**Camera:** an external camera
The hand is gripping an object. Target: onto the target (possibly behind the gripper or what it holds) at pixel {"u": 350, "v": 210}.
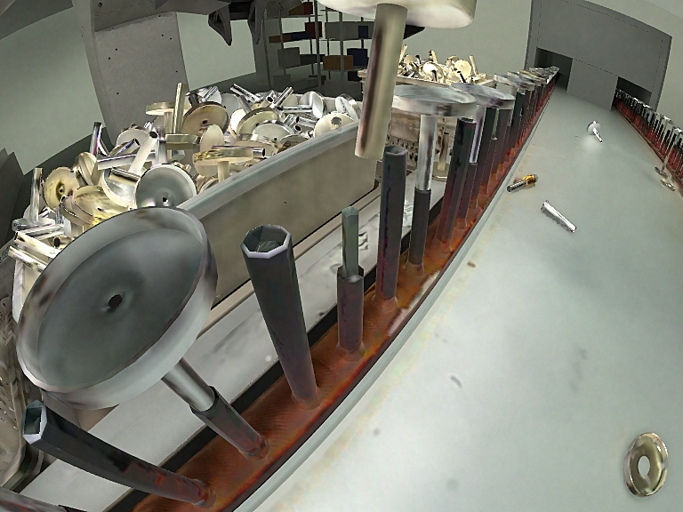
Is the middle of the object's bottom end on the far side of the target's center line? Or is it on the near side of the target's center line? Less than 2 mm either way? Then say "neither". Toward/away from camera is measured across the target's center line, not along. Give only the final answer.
Far side
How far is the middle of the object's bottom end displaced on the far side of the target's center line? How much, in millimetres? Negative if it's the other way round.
3
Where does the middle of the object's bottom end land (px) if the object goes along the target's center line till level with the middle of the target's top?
[367, 207]
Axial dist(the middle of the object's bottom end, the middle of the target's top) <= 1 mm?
No
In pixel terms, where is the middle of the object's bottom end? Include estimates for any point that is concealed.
[368, 155]
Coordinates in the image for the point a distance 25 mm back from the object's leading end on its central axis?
[377, 100]
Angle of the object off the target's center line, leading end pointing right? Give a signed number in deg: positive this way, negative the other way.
-8
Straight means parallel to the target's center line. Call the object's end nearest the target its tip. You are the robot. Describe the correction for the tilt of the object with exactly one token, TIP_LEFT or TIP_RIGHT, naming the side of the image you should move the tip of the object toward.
TIP_RIGHT
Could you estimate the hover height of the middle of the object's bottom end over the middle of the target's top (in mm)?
27
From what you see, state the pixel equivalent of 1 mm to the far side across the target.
1.2
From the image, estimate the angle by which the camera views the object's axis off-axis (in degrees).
77
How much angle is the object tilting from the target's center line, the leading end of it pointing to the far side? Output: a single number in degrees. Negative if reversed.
-10
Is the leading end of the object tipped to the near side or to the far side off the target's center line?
Near side
